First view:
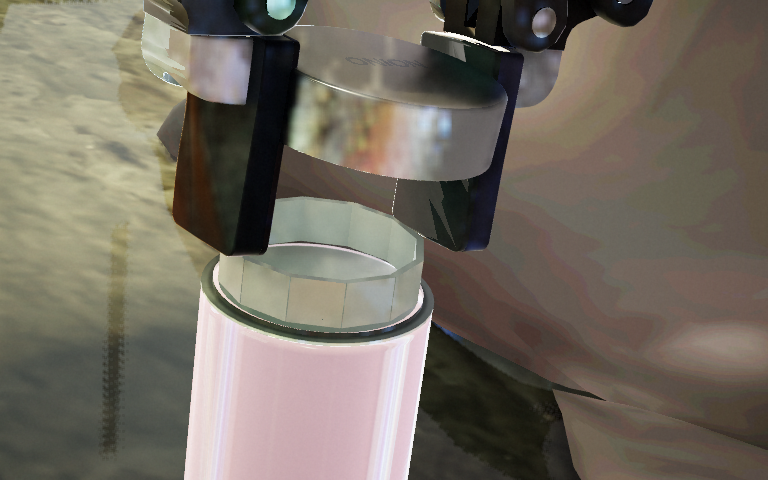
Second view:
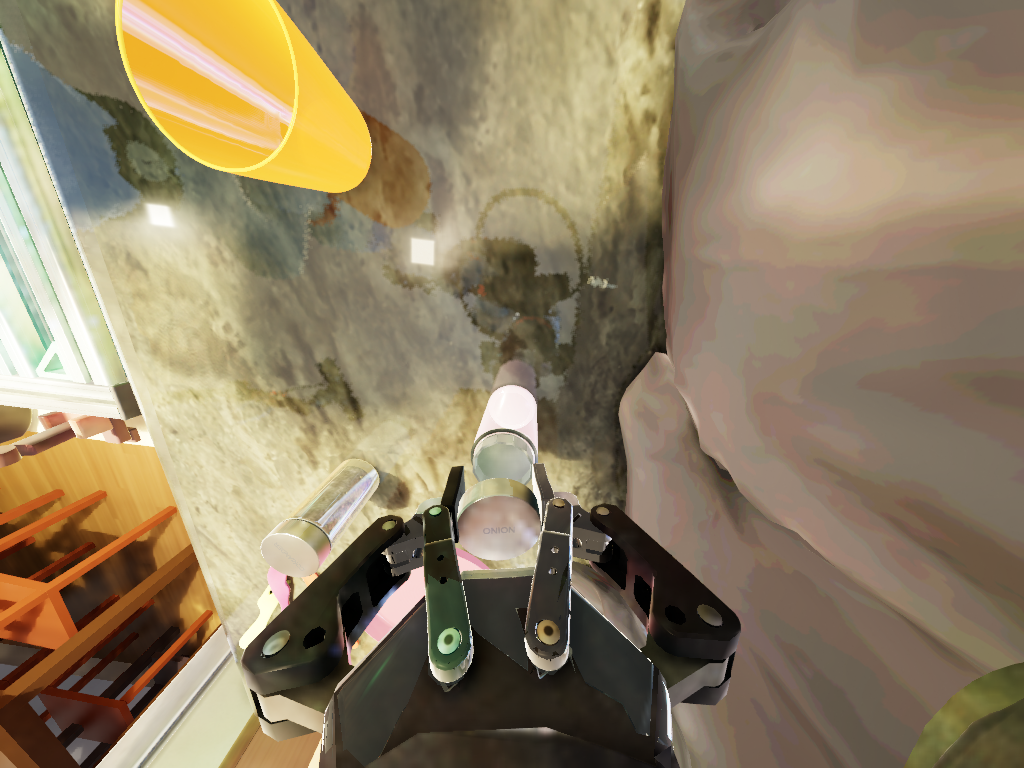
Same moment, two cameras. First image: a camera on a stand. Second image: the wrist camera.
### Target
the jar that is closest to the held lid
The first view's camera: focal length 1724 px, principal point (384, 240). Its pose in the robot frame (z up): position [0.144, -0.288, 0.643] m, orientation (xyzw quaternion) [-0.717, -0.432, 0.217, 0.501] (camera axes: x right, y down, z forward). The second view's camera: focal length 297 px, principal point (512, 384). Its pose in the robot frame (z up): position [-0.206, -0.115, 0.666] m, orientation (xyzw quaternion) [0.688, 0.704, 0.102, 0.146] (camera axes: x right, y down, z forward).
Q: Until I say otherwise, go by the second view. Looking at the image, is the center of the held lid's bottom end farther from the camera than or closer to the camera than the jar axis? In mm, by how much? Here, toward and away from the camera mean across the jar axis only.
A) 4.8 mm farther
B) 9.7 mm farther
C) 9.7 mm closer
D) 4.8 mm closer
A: B
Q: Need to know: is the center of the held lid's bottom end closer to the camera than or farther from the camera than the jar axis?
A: Farther
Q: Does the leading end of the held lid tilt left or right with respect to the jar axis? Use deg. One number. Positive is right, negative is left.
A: -7
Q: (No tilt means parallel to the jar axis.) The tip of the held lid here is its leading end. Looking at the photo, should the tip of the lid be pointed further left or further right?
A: It should be pointed further right.
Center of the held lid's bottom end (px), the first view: (368, 134)
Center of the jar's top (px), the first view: (324, 237)
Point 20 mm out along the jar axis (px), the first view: (336, 135)
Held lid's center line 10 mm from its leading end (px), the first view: (381, 79)
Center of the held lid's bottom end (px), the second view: (498, 510)
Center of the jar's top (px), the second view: (502, 468)
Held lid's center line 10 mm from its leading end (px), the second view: (498, 525)
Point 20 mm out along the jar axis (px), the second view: (499, 491)
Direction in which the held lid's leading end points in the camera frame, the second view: [-0.05, -0.35, 0.94]
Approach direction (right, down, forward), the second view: [0.07, -0.34, 0.94]
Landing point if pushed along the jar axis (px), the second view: (502, 481)
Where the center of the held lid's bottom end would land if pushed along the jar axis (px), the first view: (352, 259)
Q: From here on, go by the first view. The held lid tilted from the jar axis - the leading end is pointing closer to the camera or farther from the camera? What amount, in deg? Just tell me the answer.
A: Closer, 4°
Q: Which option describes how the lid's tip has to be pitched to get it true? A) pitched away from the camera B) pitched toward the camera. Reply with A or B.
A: A
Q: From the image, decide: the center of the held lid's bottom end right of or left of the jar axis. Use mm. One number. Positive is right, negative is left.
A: 5.4
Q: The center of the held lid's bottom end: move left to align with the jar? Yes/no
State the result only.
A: Yes
